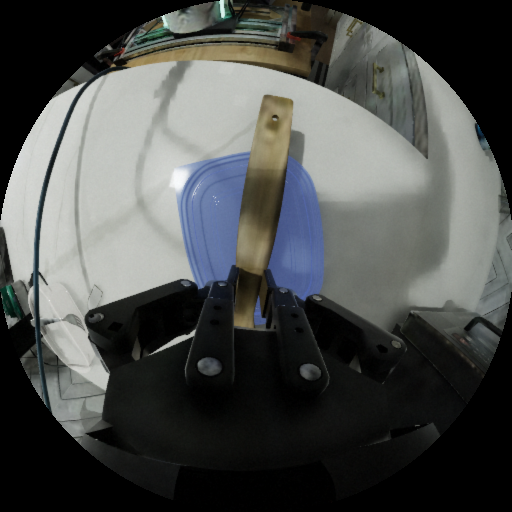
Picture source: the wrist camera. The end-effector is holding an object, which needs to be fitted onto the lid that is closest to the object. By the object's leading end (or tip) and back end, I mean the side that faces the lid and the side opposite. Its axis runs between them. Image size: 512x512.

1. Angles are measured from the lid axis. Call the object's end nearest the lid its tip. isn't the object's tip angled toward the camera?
yes
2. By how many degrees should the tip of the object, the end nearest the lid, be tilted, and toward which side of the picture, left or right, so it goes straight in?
2° to the left
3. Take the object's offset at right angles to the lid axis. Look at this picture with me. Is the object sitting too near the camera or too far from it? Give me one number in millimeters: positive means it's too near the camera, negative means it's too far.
-15.1 mm
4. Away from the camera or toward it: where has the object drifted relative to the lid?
Away from it
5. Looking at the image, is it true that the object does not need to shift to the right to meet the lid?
No
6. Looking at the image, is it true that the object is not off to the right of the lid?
Yes
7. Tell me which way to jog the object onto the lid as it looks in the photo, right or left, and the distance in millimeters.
Right, 9.9 millimeters
